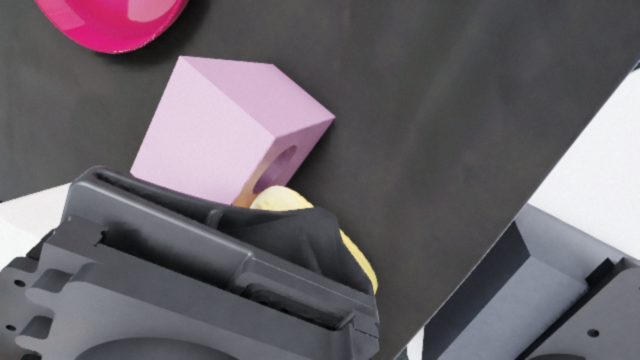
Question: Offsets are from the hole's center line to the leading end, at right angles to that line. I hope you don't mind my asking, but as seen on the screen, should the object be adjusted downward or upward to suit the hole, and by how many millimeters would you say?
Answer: Upward, 19.1 mm

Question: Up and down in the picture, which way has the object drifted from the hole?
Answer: Down

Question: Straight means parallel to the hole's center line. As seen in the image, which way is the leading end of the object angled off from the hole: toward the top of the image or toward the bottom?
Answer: bottom

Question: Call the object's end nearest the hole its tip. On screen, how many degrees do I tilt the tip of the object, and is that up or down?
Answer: 2°, up

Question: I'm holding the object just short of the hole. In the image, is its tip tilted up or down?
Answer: Down
